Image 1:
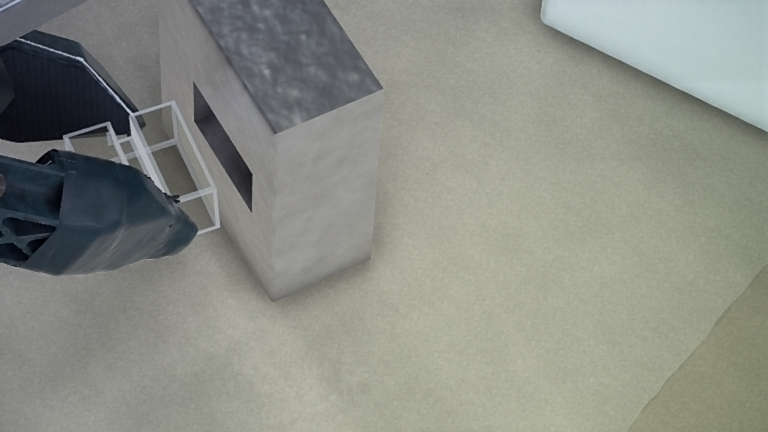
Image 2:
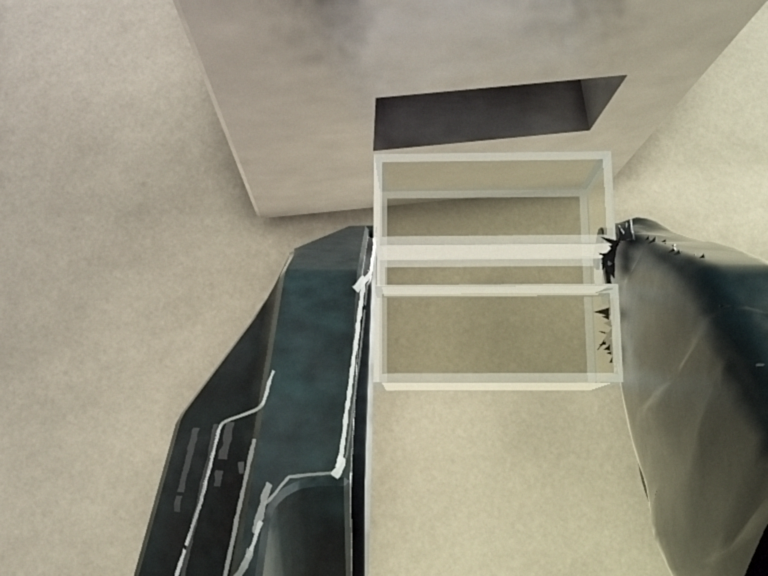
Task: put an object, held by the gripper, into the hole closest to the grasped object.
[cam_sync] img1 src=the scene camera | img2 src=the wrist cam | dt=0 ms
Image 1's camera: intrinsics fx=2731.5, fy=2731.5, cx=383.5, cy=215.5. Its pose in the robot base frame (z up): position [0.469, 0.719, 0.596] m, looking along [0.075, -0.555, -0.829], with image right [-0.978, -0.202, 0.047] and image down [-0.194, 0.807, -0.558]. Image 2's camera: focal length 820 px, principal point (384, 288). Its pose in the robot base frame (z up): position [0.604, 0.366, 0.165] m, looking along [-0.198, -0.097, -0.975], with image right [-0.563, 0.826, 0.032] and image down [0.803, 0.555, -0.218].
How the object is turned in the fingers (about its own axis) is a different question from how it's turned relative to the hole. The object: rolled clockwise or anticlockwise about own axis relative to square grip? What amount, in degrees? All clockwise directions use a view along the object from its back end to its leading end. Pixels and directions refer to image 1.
Anticlockwise, 3 degrees
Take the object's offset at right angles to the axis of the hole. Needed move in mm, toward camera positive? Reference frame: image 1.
3.7 mm
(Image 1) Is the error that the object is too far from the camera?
Yes
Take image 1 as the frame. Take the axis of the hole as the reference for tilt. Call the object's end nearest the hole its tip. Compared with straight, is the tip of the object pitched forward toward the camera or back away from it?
The tip is pitched forward toward the camera.
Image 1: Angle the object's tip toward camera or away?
away
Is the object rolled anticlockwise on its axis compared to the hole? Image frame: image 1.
Yes
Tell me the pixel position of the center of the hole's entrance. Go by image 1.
(222, 147)
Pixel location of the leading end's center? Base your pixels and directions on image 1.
(197, 163)
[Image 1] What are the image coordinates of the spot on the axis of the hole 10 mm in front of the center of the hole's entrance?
(184, 162)
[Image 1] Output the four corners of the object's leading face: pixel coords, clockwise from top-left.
(174, 100), (216, 188), (220, 227), (178, 139)
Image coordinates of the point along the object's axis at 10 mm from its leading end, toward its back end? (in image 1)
(157, 176)
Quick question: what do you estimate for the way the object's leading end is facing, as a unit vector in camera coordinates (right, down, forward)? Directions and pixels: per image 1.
[0.92, -0.31, 0.23]
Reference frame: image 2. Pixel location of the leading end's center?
(486, 172)
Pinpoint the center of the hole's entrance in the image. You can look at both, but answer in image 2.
(491, 115)
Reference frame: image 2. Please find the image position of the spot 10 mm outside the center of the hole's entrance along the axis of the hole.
(502, 189)
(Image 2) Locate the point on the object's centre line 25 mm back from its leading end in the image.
(491, 363)
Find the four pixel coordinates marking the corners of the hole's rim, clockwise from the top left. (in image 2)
(375, 97), (628, 74), (589, 130), (372, 151)
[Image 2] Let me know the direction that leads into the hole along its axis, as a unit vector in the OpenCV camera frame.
[-0.11, -0.97, 0.21]
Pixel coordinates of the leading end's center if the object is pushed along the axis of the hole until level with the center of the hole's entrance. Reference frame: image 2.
(480, 128)
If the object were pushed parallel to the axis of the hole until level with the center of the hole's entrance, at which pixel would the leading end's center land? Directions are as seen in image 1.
(220, 153)
